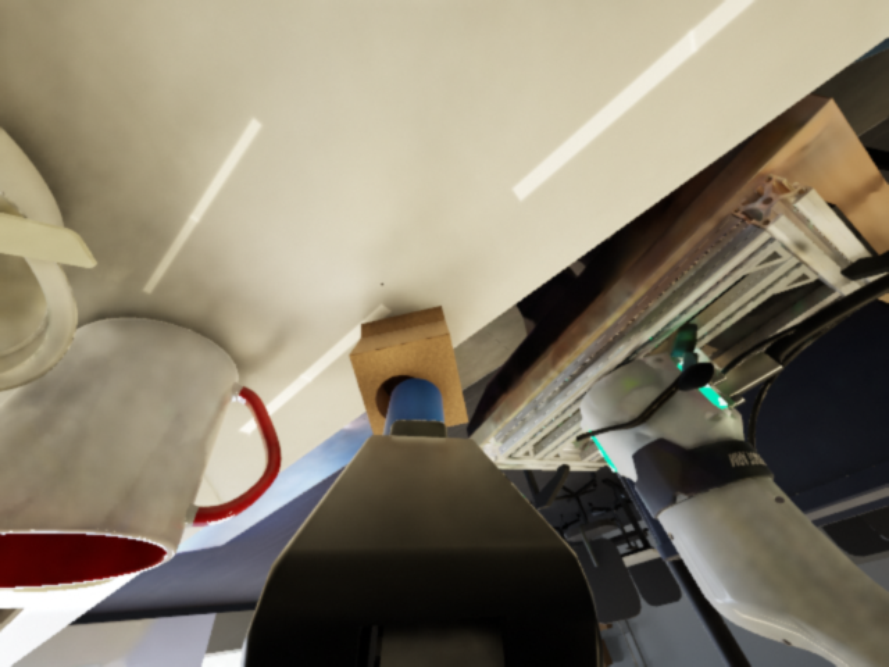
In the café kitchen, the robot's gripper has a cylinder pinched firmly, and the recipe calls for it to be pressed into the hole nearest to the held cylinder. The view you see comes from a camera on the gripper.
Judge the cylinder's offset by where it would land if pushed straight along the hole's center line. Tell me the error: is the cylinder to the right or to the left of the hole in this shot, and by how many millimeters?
To the right, 7.8 millimeters
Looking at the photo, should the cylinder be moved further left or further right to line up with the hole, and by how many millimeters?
Further left, 7.8 mm
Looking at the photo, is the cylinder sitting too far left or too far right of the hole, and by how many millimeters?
Too far right, 7.8 mm
